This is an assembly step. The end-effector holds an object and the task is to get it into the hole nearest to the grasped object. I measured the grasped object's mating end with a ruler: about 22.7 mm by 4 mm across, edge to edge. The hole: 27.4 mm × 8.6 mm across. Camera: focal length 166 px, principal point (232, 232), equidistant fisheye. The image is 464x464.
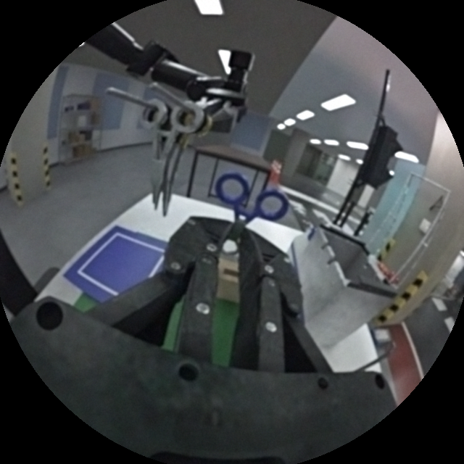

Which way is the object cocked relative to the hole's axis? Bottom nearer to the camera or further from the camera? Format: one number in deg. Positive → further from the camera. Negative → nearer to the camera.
+4
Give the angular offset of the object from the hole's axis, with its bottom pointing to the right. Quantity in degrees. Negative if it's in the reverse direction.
-6
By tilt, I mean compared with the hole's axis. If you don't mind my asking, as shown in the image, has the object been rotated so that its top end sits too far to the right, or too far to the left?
Its top end sits 6° too far to the right.
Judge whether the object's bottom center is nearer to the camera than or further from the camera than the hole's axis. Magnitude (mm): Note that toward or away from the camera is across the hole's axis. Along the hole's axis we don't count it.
8 mm further
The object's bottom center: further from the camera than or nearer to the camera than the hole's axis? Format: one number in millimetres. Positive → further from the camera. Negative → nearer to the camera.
+8
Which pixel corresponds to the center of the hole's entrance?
(236, 274)
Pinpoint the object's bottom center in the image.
(225, 254)
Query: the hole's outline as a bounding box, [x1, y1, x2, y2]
[223, 267, 249, 280]
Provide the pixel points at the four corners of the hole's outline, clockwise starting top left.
(224, 267), (249, 274), (248, 280), (223, 273)
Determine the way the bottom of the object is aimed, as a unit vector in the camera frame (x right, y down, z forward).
[-0.34, 0.73, 0.59]
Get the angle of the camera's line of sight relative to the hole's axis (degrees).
45
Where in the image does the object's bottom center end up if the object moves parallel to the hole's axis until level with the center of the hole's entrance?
(222, 263)
